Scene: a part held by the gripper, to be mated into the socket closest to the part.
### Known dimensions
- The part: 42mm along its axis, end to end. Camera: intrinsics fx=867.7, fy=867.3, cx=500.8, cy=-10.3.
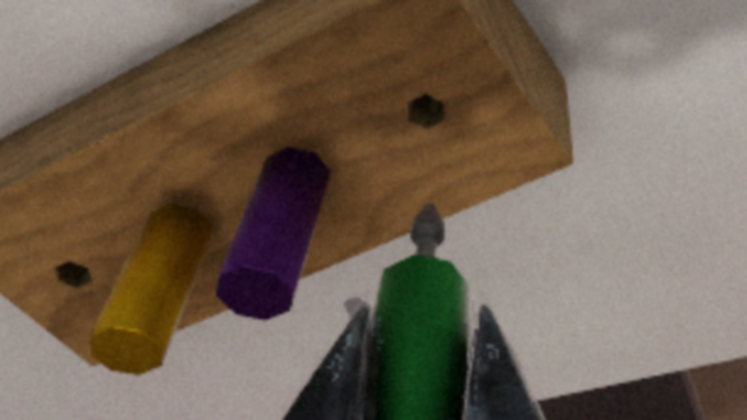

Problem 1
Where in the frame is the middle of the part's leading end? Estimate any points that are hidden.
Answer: [430, 206]
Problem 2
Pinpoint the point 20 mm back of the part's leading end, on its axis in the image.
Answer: [420, 312]
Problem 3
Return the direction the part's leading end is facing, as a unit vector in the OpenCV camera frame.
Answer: [-0.02, -0.42, 0.91]
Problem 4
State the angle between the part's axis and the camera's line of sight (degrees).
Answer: 39
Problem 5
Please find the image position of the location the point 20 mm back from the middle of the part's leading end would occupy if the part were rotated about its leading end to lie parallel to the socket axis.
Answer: [417, 324]
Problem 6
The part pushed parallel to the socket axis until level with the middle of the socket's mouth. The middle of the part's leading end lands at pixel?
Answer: [439, 115]
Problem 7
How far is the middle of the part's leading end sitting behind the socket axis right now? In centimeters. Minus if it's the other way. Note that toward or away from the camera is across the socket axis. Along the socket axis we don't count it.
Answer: 0.03
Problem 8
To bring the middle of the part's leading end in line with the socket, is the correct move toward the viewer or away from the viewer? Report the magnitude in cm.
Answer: 0.03 cm toward
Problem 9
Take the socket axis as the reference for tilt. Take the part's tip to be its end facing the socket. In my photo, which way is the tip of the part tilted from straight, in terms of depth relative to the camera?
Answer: Away from the camera
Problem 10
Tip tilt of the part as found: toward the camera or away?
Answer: As found, the tip is tilted 6° away from the camera.
